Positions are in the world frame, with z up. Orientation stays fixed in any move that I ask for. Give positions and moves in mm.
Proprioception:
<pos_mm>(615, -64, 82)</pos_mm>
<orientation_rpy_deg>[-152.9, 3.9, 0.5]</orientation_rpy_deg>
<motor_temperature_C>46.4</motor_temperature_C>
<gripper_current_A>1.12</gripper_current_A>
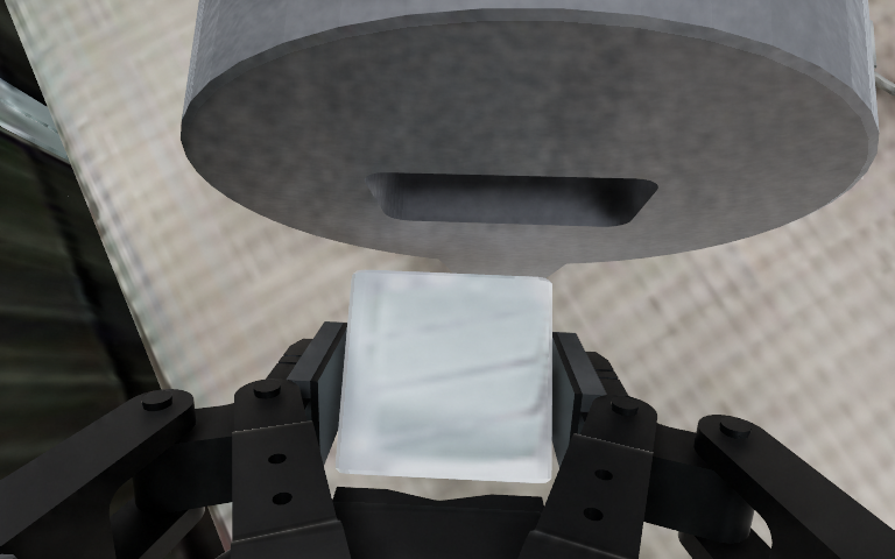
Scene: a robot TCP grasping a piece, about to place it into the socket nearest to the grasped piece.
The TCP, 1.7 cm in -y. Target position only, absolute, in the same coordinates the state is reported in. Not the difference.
(615, -81, 82)
